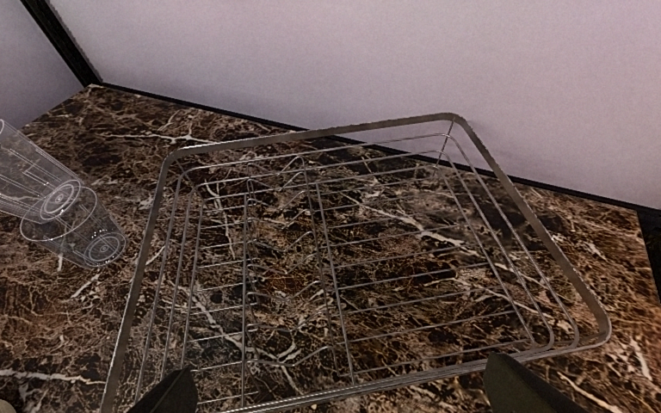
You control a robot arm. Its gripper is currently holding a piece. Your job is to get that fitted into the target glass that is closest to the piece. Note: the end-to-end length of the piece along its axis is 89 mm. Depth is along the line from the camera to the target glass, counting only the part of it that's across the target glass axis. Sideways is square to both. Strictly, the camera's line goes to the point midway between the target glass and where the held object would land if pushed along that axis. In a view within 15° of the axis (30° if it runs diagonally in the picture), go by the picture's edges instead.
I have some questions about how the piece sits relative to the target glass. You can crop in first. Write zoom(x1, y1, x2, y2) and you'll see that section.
zoom(0, 110, 160, 270)
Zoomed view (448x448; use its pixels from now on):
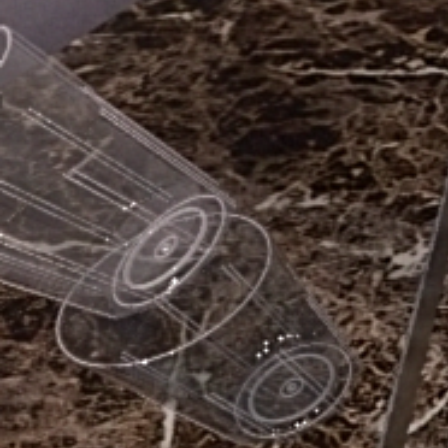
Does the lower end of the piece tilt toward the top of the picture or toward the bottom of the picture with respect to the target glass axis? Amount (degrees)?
Up, 14°
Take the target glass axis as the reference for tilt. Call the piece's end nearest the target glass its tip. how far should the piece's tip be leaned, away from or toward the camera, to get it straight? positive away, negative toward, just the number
+10°
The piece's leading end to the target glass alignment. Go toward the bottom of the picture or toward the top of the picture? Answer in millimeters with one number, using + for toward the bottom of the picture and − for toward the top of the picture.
11.0
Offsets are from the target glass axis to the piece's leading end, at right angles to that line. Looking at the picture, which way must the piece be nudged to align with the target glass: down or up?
Down
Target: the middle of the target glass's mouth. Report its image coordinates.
(166, 284)
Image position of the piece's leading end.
(170, 249)
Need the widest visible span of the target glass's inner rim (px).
227 px
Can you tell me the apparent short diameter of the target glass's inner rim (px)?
116 px
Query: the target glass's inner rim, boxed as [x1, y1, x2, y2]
[60, 215, 267, 363]
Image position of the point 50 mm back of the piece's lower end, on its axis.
(35, 180)
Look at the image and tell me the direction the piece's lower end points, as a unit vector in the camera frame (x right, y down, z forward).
[0.31, 0.50, 0.81]
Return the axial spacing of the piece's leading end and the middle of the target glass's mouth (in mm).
13.3 mm
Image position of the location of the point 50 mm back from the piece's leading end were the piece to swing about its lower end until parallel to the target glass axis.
(73, 165)
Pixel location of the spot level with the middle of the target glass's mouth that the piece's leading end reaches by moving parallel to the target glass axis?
(192, 268)
